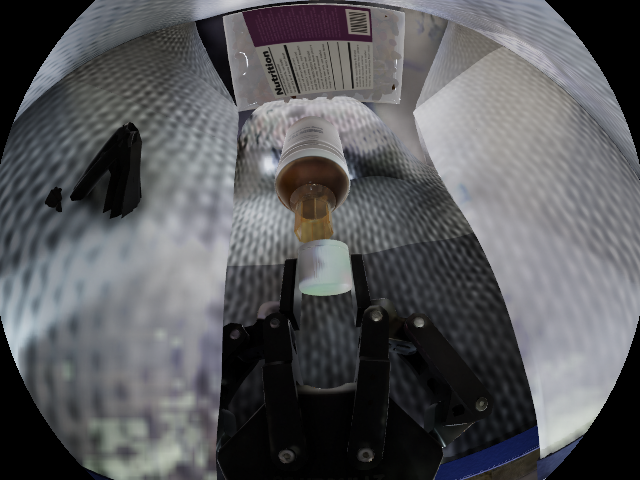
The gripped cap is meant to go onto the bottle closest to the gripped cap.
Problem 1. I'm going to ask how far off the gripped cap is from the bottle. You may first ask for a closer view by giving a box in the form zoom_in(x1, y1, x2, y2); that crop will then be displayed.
zoom_in(270, 190, 400, 320)
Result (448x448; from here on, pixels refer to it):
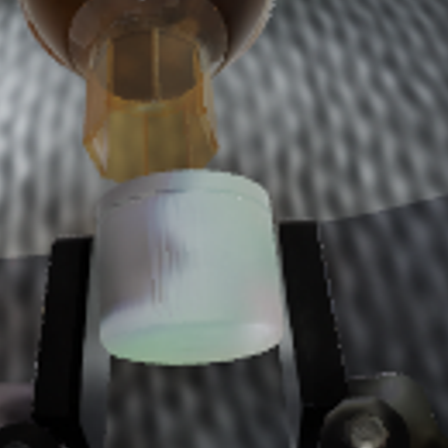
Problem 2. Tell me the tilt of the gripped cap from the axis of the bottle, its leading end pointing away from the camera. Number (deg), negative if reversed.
-18
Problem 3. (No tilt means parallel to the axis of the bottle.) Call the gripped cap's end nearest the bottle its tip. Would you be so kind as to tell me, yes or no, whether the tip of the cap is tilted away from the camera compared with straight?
No
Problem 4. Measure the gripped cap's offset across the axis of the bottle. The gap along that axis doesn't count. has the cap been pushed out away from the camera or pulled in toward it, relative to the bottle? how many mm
pulled in toward the camera, 2 mm
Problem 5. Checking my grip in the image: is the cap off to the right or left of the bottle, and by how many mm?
Right, 5 mm
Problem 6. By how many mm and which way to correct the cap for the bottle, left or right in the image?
5 mm left
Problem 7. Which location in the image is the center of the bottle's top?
(151, 146)
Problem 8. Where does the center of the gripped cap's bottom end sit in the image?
(182, 207)
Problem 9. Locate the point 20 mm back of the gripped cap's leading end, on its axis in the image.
(187, 319)
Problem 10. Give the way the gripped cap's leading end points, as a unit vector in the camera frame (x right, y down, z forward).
[-0.03, -0.90, 0.43]
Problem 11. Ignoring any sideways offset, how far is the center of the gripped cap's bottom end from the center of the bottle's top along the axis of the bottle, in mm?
17 mm
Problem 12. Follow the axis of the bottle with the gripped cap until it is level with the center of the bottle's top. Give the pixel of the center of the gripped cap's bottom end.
(179, 139)
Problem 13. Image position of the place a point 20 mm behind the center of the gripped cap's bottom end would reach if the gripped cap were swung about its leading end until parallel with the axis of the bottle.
(187, 304)
